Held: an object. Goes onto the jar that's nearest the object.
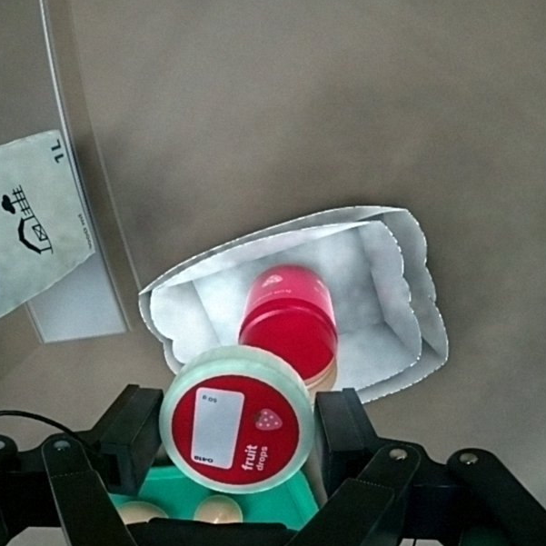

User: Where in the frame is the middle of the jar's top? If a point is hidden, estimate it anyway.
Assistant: (287, 373)
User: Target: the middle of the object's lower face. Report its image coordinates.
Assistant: (238, 412)
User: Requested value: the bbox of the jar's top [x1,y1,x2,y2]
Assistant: [237, 329, 337, 411]
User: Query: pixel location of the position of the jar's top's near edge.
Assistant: (292, 329)
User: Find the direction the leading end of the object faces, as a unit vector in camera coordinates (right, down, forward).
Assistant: [-0.03, -0.04, 1.00]
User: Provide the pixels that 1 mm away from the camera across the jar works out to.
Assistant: 1.7
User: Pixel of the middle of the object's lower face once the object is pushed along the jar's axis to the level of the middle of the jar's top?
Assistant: (247, 356)
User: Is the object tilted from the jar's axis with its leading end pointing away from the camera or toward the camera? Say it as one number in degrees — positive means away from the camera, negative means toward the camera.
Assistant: 15
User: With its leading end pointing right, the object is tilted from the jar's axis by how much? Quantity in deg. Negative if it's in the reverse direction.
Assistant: -1
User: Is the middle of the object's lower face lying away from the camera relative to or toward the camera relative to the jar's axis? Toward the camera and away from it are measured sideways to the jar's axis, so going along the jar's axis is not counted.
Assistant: toward
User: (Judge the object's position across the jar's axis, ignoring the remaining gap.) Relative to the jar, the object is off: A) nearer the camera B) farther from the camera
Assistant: A
